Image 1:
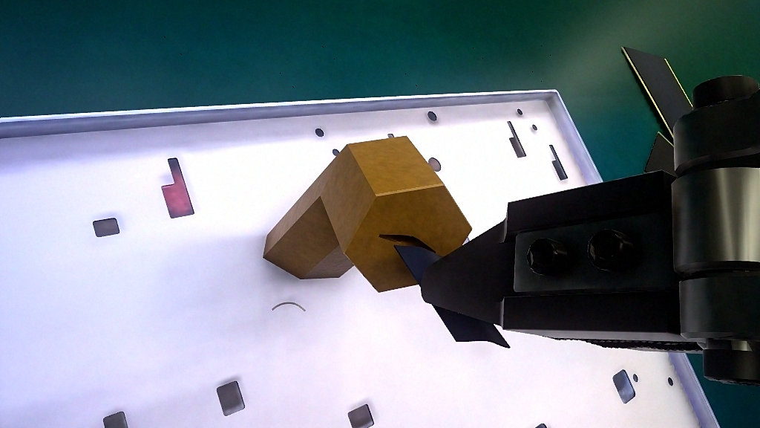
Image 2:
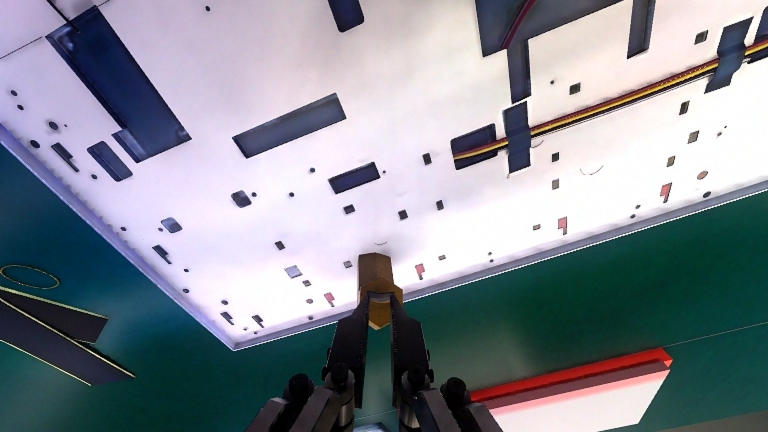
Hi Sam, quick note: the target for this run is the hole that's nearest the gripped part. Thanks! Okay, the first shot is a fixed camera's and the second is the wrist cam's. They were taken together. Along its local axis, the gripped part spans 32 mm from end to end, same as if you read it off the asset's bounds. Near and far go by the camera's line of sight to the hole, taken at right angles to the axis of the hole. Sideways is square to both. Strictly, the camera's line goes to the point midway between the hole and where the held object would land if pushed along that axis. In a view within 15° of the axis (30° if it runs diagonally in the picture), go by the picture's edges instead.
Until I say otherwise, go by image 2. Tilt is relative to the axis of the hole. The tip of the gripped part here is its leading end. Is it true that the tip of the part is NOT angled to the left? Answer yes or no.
yes

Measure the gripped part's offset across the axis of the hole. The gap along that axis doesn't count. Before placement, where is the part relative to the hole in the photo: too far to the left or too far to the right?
It's too far to the left.

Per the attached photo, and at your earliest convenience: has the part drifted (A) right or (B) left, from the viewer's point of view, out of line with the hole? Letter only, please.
B
